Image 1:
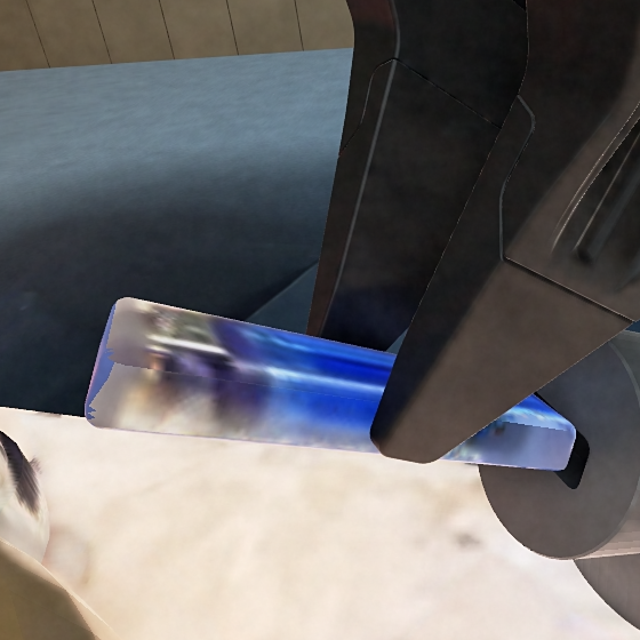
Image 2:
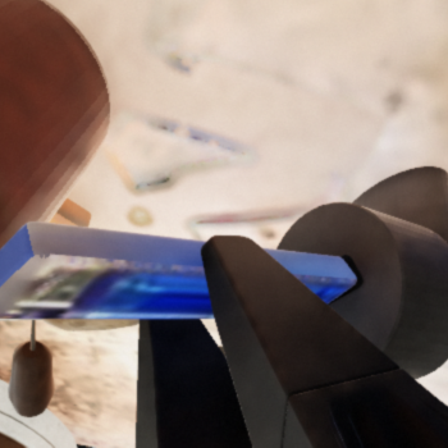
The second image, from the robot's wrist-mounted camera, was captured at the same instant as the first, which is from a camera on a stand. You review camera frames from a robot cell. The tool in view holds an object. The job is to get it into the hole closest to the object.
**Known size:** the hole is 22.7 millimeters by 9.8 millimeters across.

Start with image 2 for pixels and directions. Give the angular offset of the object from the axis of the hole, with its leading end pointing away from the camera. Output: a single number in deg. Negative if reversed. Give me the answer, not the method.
1.6
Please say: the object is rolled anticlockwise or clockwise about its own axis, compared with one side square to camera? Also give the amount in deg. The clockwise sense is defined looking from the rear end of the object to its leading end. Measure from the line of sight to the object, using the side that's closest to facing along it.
32.1° anticlockwise
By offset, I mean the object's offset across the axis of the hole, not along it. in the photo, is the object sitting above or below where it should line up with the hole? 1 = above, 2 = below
2
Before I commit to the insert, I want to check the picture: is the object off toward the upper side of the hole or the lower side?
It's off toward the lower side in the picture.
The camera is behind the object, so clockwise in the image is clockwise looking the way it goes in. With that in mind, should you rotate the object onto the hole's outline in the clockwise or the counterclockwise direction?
Rotate it in the clockwise direction.
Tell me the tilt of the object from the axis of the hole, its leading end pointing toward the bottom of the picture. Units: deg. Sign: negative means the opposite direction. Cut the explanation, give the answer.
-4.9
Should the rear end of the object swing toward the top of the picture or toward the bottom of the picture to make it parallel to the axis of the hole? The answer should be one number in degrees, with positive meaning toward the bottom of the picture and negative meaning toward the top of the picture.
-4.9
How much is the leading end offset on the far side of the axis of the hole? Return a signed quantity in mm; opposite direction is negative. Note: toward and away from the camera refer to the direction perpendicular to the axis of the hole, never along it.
-2
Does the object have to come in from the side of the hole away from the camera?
No
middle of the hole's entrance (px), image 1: (548, 434)
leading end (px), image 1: (540, 423)
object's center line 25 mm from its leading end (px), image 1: (442, 407)
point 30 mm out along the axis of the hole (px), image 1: (421, 427)
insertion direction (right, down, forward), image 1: [0.80, 0.17, 0.57]
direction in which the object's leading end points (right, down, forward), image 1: [0.76, 0.24, 0.61]
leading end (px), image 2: (324, 288)
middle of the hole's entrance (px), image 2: (324, 286)
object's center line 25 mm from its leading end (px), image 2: (250, 284)
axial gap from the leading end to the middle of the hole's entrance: 2 mm
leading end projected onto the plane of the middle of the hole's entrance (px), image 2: (330, 289)
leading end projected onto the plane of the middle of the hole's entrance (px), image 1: (547, 423)
